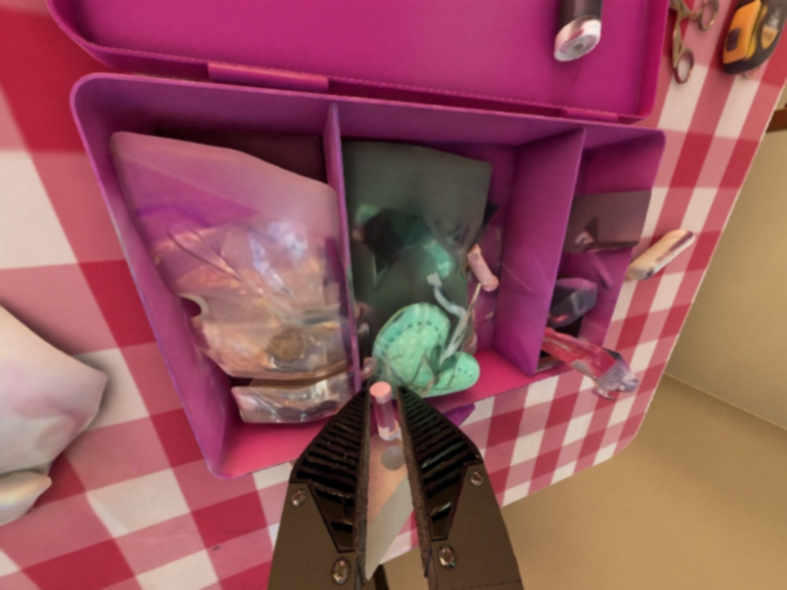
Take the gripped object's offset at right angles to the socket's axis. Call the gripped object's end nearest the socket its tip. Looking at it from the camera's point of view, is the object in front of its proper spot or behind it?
behind
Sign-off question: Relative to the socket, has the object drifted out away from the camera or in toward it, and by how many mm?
Out away from the camera, 4.3 mm
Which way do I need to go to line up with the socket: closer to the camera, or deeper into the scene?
Closer to the camera.
